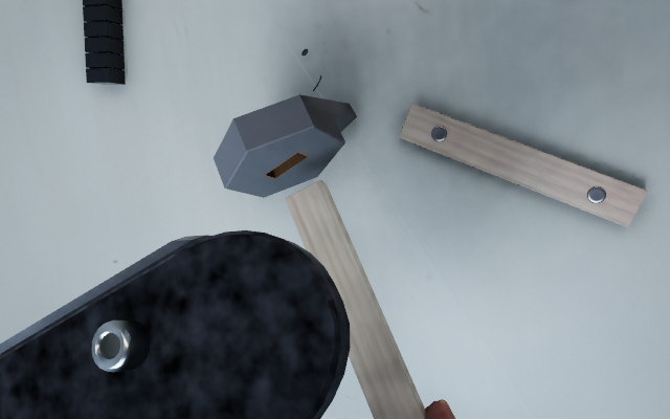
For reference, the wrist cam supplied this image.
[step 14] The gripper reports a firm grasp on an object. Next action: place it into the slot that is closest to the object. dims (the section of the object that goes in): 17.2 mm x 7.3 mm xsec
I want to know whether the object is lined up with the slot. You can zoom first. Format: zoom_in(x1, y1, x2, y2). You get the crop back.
zoom_in(150, 150, 380, 380)
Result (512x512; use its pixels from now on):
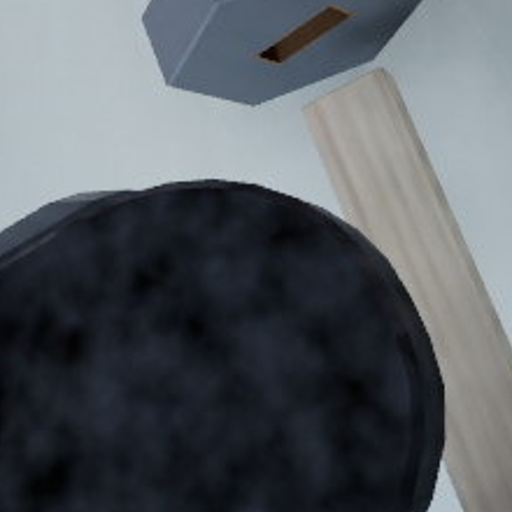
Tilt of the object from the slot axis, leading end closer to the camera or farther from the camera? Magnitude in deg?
0°
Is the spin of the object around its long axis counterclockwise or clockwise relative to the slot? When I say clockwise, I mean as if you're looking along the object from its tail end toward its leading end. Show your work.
Across its leading end, its midline runs from (306, 112) to (386, 70)
Matched to the slot, that would run from (311, 114) to (383, 68)
So it's rolled about 11° clockwise
Answer: Clockwise
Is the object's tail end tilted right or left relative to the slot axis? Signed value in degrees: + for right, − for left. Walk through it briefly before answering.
Leading end at (346, 91)
50 mm back along its center line: (452, 340)
If it were straight, that would be at (454, 339)
The difference has a component of 2.4 px left
At about 5.83 px/mm, that's 2.4 / 5.83 = 0.4 mm
Its tail end leans asin(0.4 / 50) = 0° that way
Answer: 0
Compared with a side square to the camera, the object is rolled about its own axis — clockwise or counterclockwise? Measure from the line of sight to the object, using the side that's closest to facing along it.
Counterclockwise
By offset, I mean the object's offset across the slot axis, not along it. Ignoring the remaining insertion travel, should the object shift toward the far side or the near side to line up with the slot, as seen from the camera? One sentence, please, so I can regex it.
It should shift toward the far side.
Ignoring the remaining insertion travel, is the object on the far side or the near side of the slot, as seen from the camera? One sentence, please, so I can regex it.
It is on the near side.
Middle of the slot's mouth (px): (304, 35)
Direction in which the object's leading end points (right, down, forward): [-0.38, -0.87, 0.32]
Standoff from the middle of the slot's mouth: 14.8 mm
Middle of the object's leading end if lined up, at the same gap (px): (332, 101)
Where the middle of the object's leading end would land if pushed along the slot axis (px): (317, 25)
